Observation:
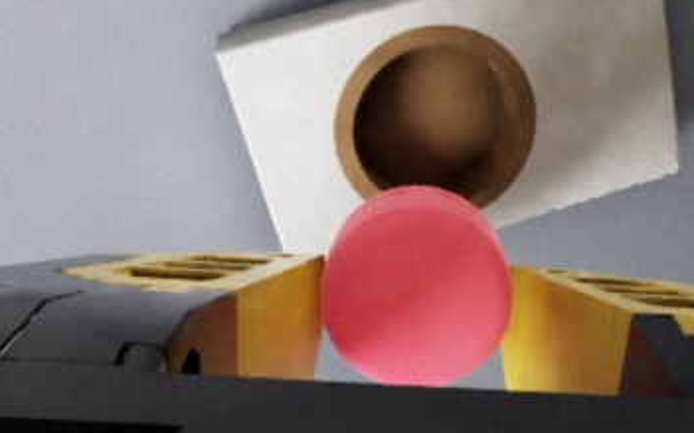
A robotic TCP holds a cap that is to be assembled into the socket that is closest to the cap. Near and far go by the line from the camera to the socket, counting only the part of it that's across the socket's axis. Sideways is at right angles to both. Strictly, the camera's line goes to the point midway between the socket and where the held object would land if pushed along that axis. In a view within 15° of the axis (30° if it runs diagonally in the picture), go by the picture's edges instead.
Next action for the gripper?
Swing the cap's rear end 7 degrees right and 12 degrees away from the camera, pivoting on its leading end. Shift the cap 16 mm right and 15 mm toward the camera. Then push it straight in.
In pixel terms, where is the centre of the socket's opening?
[437, 128]
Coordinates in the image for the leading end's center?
[416, 269]
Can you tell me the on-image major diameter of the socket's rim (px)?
171 px
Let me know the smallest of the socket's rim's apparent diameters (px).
158 px
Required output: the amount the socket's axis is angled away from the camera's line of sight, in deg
22 degrees
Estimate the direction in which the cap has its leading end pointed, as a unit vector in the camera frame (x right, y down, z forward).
[-0.03, -0.24, 0.97]
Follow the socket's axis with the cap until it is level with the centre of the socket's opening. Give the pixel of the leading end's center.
[400, 232]
